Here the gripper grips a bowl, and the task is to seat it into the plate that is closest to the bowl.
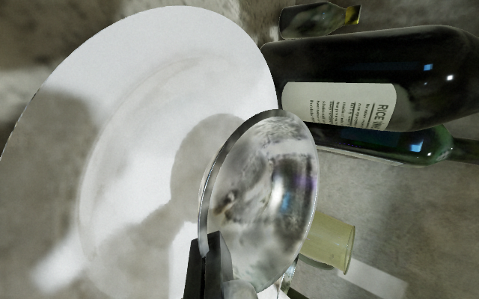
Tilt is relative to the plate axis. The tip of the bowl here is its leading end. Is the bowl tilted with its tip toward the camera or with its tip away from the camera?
It's tilted 17.6° with its tip away from the camera.
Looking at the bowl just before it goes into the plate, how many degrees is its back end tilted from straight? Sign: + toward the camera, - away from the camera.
+17.6°
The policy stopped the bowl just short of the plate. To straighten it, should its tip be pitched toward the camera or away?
Its tip should be pitched toward the camera.
